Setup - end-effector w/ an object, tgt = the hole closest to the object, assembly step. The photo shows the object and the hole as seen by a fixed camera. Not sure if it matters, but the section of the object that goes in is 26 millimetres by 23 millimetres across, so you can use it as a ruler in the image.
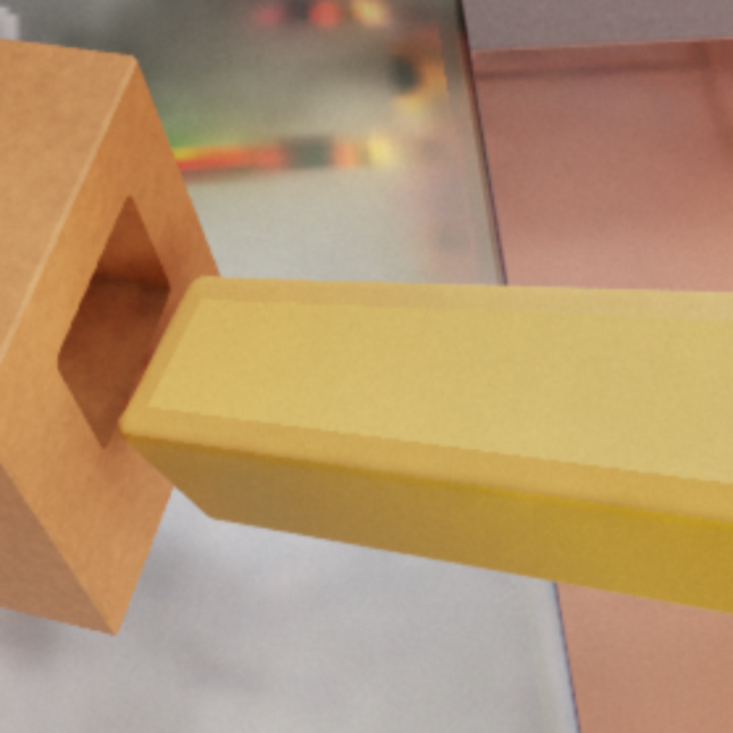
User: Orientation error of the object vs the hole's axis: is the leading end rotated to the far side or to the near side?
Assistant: Far side
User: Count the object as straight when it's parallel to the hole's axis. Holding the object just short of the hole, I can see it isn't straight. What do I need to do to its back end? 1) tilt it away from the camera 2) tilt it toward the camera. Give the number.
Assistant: 1
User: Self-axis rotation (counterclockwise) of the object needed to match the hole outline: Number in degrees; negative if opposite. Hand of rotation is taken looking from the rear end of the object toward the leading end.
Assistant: -1
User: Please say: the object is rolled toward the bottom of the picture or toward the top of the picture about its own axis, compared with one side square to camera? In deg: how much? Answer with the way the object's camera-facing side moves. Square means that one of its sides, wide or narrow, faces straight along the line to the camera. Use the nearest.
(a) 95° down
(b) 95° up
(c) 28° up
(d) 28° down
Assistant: c
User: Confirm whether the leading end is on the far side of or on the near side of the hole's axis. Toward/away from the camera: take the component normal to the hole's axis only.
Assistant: Far side
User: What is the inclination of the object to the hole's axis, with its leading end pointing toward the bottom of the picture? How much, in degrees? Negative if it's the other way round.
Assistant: 4
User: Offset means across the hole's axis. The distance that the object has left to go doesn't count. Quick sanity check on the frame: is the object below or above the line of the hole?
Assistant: Below
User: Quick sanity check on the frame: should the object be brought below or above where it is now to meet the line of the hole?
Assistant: Above
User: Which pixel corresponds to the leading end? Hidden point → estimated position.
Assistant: [196, 398]
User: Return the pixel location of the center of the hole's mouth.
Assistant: [117, 323]
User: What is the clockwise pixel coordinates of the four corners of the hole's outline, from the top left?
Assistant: [129, 190], [172, 288], [104, 453], [54, 363]
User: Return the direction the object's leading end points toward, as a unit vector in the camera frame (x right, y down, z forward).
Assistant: [-0.76, -0.01, 0.65]
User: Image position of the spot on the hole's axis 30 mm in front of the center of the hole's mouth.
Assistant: [327, 362]
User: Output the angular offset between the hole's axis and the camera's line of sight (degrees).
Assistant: 66°
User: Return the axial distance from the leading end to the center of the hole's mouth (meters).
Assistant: 0.0124 m
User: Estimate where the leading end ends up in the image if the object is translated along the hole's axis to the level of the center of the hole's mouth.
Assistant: [112, 381]
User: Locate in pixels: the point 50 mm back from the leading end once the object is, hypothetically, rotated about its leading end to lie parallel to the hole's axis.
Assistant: [568, 472]
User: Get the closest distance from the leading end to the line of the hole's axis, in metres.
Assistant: 0.0081 m
